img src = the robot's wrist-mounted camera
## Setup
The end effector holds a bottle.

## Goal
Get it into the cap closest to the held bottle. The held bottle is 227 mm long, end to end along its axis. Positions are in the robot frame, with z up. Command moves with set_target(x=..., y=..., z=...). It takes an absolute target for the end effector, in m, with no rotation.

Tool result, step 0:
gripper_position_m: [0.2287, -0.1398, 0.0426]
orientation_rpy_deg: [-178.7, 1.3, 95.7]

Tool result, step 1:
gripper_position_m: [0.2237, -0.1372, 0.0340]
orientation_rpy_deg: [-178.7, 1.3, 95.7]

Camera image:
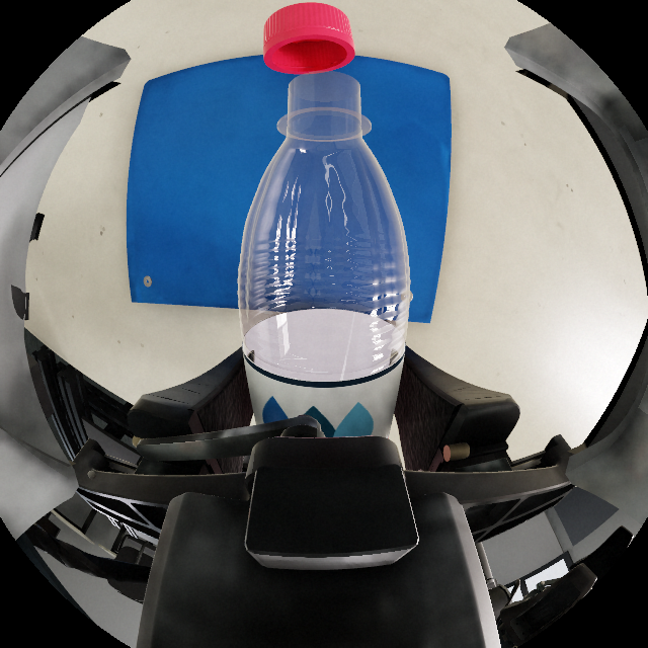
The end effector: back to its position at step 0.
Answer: set_target(x=0.2287, y=-0.1398, z=0.0426)

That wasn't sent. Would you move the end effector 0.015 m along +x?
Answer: set_target(x=0.2387, y=-0.1372, z=0.0340)

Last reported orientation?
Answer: [-178.7, 1.3, 95.7]
